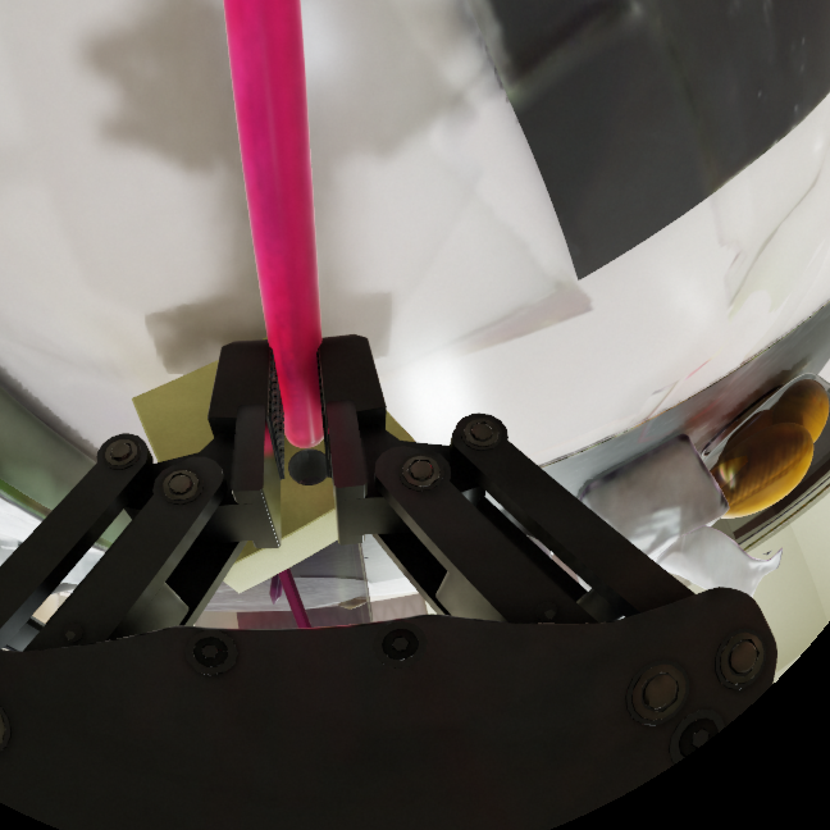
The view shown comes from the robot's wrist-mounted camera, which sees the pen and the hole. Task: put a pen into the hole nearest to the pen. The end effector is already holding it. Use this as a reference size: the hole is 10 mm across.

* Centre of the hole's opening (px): [309, 466]
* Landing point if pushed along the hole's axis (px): [311, 480]
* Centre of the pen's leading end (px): [306, 435]
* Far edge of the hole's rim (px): [307, 450]
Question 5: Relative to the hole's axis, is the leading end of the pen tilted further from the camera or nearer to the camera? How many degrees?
5 degrees nearer
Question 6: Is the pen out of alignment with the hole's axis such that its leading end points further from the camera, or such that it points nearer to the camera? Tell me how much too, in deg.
5 degrees nearer
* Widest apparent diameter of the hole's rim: 39 px
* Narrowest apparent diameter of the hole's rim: 34 px
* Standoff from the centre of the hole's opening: 25 mm
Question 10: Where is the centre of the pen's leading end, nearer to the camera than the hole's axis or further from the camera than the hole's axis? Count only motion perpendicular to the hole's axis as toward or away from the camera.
Nearer
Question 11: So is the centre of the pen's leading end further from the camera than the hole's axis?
No
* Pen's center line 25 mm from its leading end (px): [296, 355]
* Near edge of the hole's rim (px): [311, 484]
